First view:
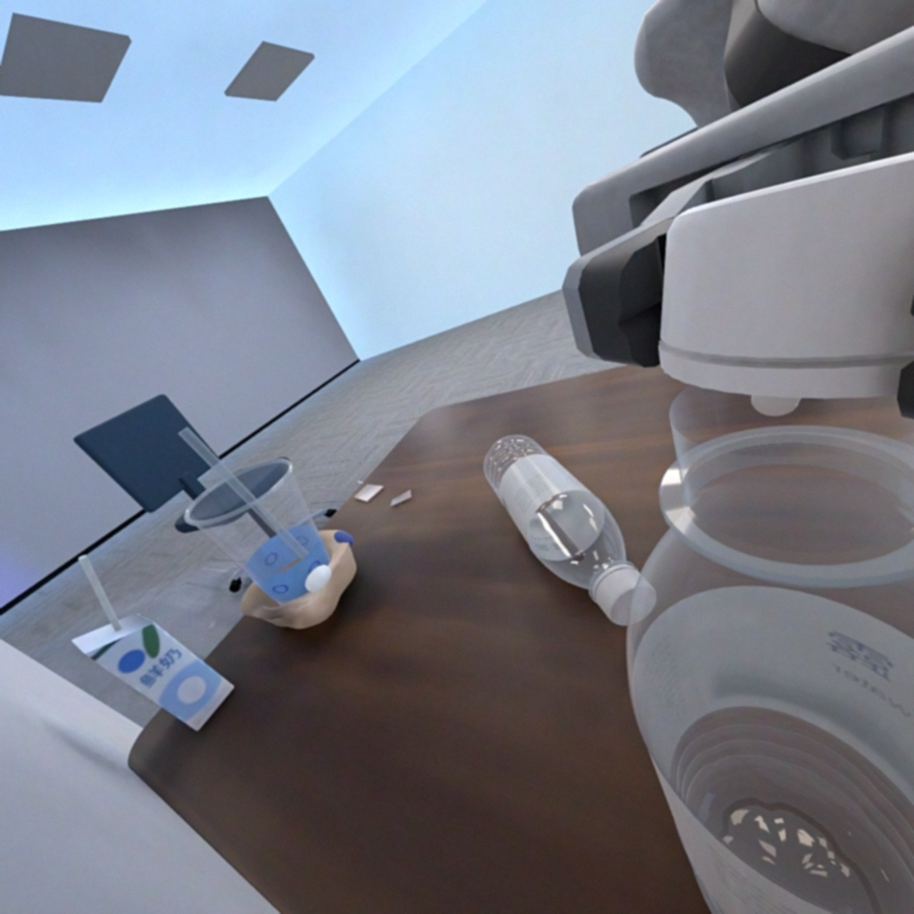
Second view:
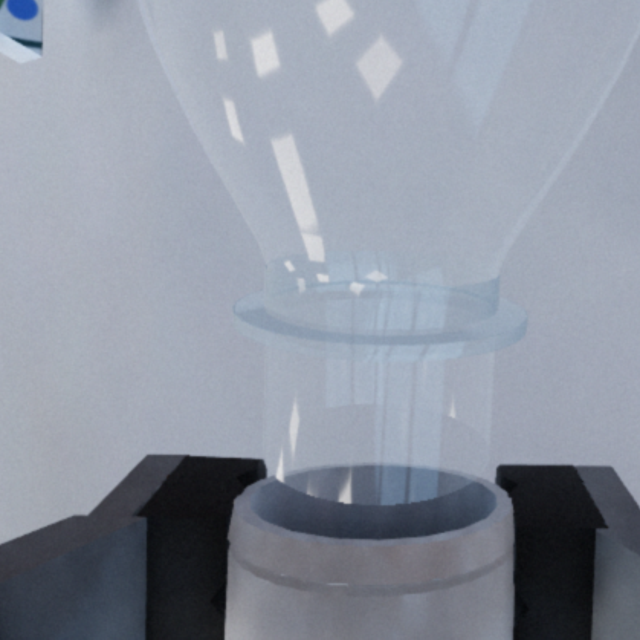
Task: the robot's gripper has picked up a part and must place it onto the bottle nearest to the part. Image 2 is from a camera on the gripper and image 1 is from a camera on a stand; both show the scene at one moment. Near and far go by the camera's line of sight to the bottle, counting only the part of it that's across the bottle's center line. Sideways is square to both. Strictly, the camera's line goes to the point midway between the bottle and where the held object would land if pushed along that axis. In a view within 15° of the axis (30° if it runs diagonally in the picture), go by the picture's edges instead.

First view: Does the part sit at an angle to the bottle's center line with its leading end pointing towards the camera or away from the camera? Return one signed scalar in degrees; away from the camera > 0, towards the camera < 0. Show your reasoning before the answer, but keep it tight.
If it were straight, the part would be seen about 65° from end-on
It's seen about 75° from end-on
Its back end leans 75 - 65 = 10° away from the camera, so its leading end points towards the camera
Answer: -10
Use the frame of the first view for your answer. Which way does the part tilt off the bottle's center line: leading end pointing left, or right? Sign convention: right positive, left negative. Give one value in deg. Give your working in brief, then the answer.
Leading end at (802, 354)
10 mm back along its center line: (819, 265)
If it were straight, that would be at (802, 272)
The difference has a component of 18.0 px right
At about 12.62 px/mm, that's 18.0 / 12.62 = 1.4 mm
Its back end leans asin(1.4 / 10) = 8° that way, so its leading end points left
Answer: -8
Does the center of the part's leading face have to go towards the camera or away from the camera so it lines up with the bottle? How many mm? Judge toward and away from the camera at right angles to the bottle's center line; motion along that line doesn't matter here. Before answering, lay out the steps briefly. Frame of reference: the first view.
The first view: leading end at (802, 354), bottle at (786, 484)
The second view: leading end at (375, 495), bottle at (382, 322)
Let g be the gap along the axis, d the offset away from the first view's camera, and s the offset to the right in the first view
s ≈ 1.6 mm
In the first view it looks 16.0 mm out along the axis: 0.77 g + 0.64 d - 0.01 s = 16.0
In the second view it looks -0.1 mm across the axis (right is positive): -0.63 d + 0.78 s = -0.1
Solving: g = 19.0 mm, d = 2.1 mm
Answer: Towards, 2.1 mm
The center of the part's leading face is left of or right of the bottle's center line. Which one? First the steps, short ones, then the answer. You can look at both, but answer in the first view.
Leading end at (802, 354), bottle at (786, 484)
Gap along the axis ≈ 19.1 mm
Pushed straight on, it lands at (800, 475)
Its miss has a component of 14.9 px right
Scale that way ≈ 9.2 px/mm
Offset = 14.9 / 9.2 = 1.6 mm
Answer: Right
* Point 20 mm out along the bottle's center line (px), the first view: (784, 357)
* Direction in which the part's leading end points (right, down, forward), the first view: [0.19, 0.88, 0.43]
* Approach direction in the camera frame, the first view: [0.40, 0.80, 0.44]
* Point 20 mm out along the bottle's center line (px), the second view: (376, 491)
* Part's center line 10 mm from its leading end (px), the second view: (372, 592)
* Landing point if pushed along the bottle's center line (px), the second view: (381, 327)
